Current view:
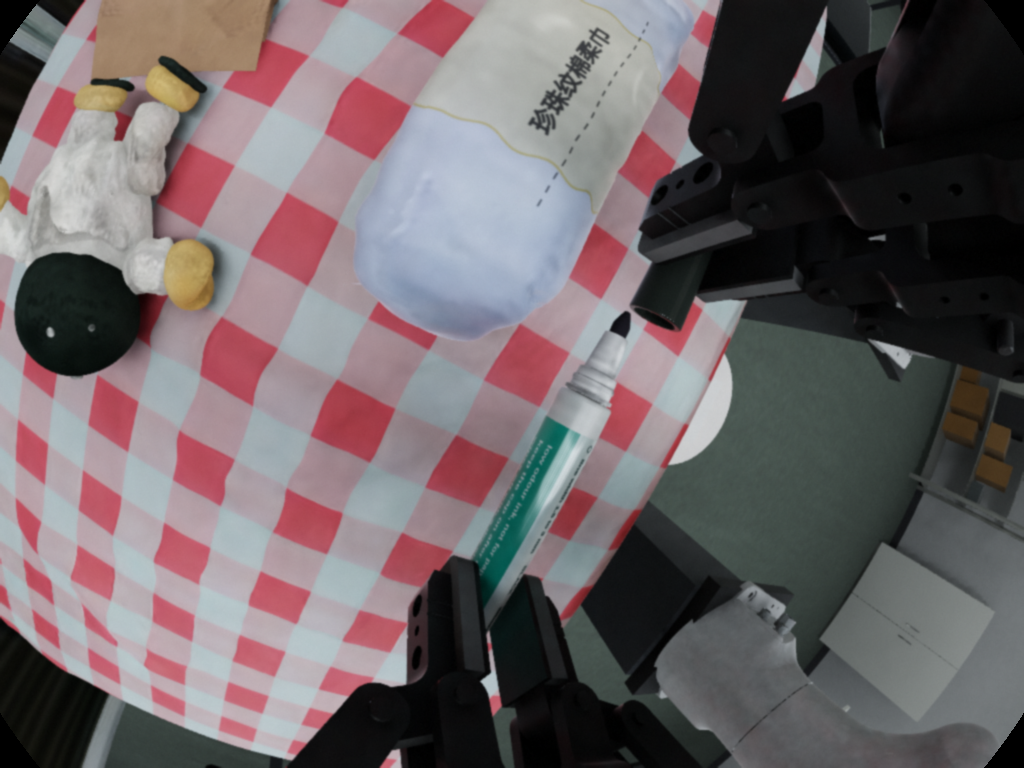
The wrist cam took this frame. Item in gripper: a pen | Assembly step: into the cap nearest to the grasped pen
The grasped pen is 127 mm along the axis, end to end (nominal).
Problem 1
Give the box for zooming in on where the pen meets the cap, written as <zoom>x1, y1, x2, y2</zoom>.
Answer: <zoom>550, 240, 710, 400</zoom>
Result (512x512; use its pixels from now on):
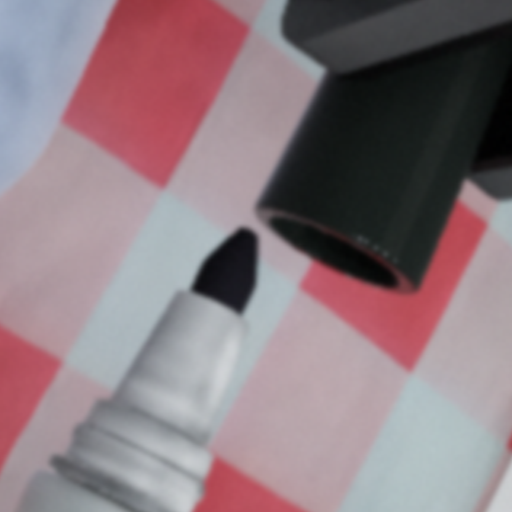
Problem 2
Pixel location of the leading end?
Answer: (249, 231)
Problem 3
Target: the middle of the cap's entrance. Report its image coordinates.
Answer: (334, 252)
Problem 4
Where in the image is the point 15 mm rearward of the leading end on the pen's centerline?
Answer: (176, 385)
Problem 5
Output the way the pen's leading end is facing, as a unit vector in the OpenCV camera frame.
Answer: [0.45, -0.89, -0.04]
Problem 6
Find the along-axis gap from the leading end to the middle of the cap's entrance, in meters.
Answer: 0.0021
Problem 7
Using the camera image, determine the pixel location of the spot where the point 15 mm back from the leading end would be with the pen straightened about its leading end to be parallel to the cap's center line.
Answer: (172, 384)
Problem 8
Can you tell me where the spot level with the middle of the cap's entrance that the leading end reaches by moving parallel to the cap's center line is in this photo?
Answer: (260, 209)
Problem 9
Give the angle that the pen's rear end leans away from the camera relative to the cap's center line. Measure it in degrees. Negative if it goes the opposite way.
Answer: -3
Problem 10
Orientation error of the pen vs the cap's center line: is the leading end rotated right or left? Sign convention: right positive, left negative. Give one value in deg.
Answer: -1
